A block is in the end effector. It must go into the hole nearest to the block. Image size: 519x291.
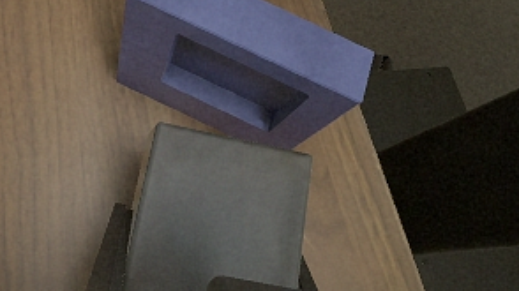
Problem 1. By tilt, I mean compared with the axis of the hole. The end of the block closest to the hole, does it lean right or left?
It leans left.
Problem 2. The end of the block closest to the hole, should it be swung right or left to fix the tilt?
It should be swung right.
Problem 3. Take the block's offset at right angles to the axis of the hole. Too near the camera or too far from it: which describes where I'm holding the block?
Too near the camera.
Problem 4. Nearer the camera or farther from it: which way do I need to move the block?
Farther from it.
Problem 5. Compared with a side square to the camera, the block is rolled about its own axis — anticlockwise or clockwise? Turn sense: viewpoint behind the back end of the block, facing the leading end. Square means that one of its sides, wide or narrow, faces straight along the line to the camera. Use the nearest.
clockwise
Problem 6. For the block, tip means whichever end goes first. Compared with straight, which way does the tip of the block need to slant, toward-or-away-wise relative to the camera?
Away from the camera
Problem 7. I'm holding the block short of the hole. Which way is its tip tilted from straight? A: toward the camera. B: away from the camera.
A
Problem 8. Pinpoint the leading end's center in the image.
x=222, y=141
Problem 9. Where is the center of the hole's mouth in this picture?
x=227, y=87
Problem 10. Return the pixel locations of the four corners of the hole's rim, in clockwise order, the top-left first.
x=176, y=32, x=310, y=96, x=268, y=132, x=160, y=81
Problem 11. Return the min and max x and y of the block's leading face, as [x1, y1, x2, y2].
[148, 120, 314, 157]
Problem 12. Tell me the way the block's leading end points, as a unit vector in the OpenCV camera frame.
[0.19, -0.94, 0.29]
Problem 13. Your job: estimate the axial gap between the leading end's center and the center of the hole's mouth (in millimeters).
24.5 mm
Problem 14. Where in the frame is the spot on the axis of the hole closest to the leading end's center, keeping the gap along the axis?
x=205, y=139
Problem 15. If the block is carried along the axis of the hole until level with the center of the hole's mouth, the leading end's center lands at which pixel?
x=243, y=88
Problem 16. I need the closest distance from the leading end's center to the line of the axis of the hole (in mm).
8.5 mm
